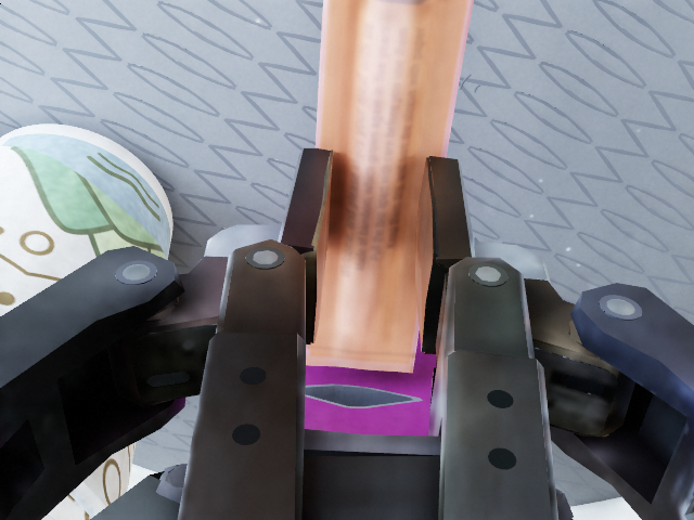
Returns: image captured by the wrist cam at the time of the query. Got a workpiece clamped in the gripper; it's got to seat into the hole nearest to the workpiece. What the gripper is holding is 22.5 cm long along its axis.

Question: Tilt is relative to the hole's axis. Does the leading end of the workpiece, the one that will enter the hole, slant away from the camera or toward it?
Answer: toward
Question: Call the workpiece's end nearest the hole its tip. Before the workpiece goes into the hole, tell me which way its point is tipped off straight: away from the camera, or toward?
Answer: Toward
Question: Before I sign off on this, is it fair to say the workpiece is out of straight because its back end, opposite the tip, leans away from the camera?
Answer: Yes
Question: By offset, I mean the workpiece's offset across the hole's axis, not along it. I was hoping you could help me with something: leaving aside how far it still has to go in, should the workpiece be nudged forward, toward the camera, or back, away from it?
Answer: forward
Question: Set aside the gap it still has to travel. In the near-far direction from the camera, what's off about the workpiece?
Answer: It's too far from the camera.
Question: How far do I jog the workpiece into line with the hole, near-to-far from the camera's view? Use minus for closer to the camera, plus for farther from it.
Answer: -1.6 mm
